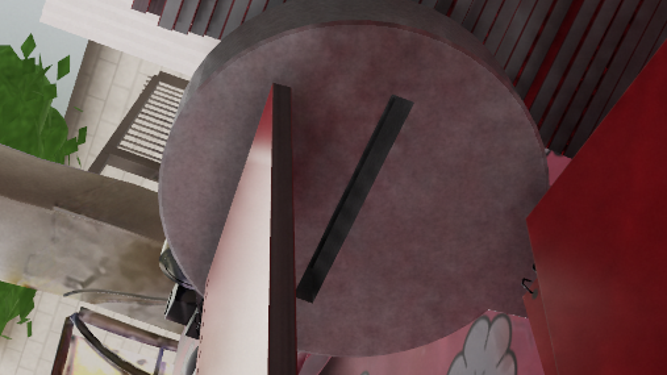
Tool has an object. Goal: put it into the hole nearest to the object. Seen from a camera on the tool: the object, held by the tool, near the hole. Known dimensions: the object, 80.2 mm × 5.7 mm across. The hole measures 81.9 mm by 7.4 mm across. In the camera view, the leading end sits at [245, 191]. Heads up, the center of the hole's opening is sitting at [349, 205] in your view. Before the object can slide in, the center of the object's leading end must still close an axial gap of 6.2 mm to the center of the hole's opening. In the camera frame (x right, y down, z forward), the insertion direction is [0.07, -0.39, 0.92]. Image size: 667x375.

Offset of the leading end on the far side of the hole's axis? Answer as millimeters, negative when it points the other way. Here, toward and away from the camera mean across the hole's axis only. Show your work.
Leading end at [245, 191], hole at [349, 205]
Gap along the axis ≈ 6.2 mm
Pushed straight in, it lands at [246, 181]
Its miss has a component of 22.0 px towards the camera
Scale that way ≈ 2.68 px/mm
Offset = 22.0 / 2.68 = 8.2 mm
=> -8.2
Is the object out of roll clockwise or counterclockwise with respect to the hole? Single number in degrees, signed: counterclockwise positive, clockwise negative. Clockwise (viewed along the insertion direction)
+5
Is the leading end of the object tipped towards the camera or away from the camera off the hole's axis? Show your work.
Leading end at [245, 191]
50 mm back along its center line: [238, 303]
If it were straight, that would be at [233, 287]
The difference has a component of 16.8 px away from the camera
At about 3.13 px/mm, that's 16.8 / 3.13 = 5.4 mm
Its rear end leans asin(5.4 / 50) = 6° that way, so its leading end points towards the camera
=> Towards
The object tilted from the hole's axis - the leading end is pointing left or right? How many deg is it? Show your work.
Leading end at [245, 191]
50 mm back along its center line: [238, 303]
If it were straight, that would be at [233, 287]
The difference has a component of 4.4 px right
At about 3.8 px/mm, that's 4.4 / 3.8 = 1.2 mm
Its rear end leans asin(1.2 / 50) = 1° that way, so its leading end points left
=> Left, 1 degree
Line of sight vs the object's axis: 36 degrees
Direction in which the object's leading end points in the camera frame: [0.04, -0.49, 0.87]
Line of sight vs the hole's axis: 31 degrees
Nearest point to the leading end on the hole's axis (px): [351, 215]
